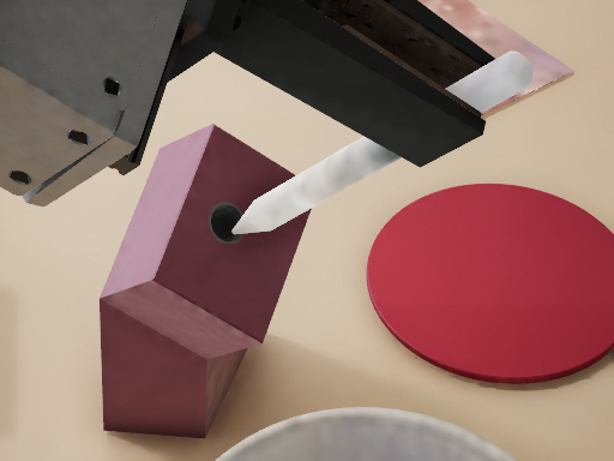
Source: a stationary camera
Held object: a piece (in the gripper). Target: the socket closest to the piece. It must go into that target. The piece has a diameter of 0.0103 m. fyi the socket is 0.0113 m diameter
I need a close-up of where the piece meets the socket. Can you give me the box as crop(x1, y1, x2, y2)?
crop(180, 170, 300, 290)
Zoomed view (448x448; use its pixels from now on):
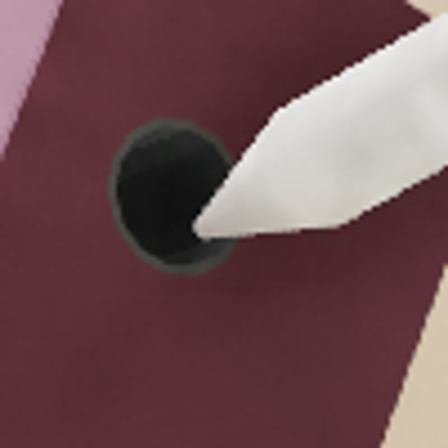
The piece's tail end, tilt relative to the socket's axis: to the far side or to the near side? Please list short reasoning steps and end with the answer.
If it were straight, the piece would be seen about 33° from end-on
It's seen about 39° from end-on
Its tail end leans 39 - 33 = 6° to the far side, so its leading end points to the near side
=> far side
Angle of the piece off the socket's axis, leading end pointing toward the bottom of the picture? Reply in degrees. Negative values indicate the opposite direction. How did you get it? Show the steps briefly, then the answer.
Leading end at [199, 230]
30 mm back along its center line: [413, 108]
If it were straight, that would be at [403, 155]
The difference has a component of 39.9 px toward the top of the picture
At about 13.17 px/mm, that's 39.9 / 13.17 = 3.0 mm
Its tail end leans asin(3.0 / 30) = 6° that way, so its leading end points toward the bottom of the picture
=> 6
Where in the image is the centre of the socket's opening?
[177, 196]
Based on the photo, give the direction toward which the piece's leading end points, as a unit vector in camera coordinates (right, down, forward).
[-0.57, 0.31, 0.76]
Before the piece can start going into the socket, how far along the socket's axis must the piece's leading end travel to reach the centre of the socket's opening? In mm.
0.9 mm
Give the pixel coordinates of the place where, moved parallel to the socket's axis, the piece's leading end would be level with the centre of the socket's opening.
[193, 232]
